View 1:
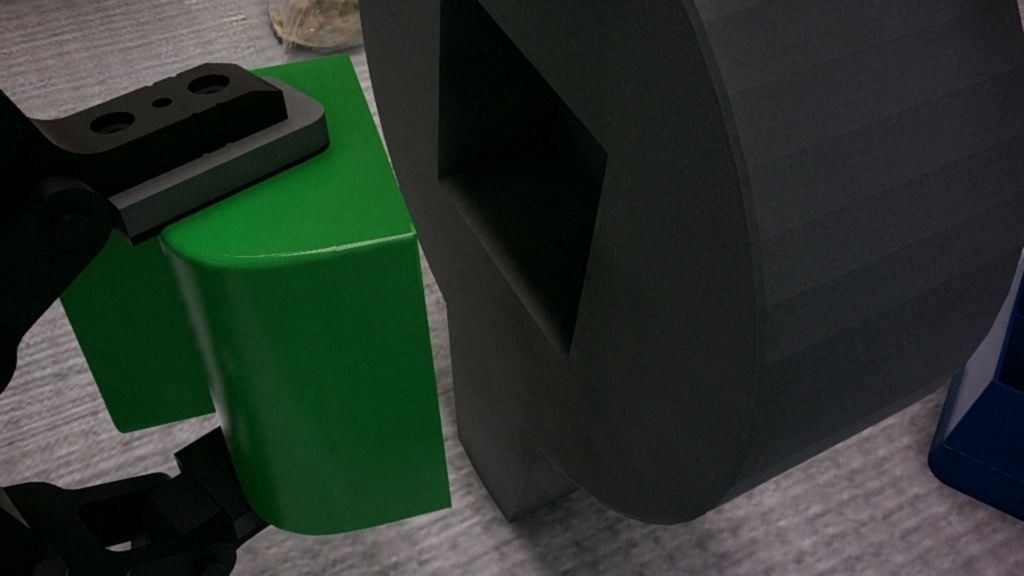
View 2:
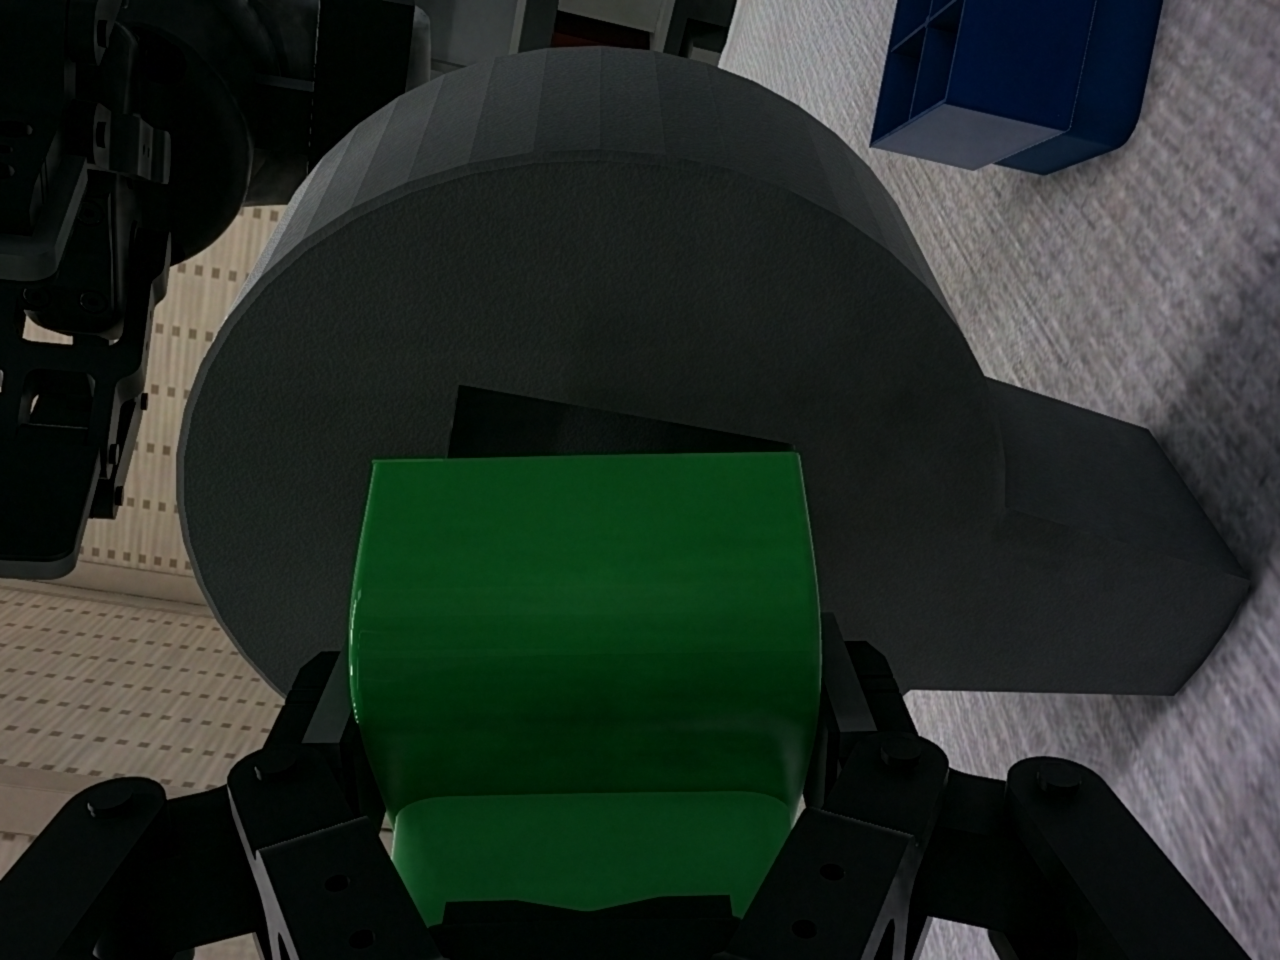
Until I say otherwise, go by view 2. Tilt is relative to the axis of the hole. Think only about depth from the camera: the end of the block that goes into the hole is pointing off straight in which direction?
Toward the camera
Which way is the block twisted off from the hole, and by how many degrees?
Counterclockwise, 13.3°
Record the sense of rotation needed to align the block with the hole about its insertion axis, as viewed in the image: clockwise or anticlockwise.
clockwise
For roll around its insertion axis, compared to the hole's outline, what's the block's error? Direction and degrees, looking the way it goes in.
Counterclockwise 13.3°
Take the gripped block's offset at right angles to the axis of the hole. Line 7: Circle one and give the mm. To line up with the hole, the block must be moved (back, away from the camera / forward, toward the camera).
Back, away from the camera, 20.5 mm
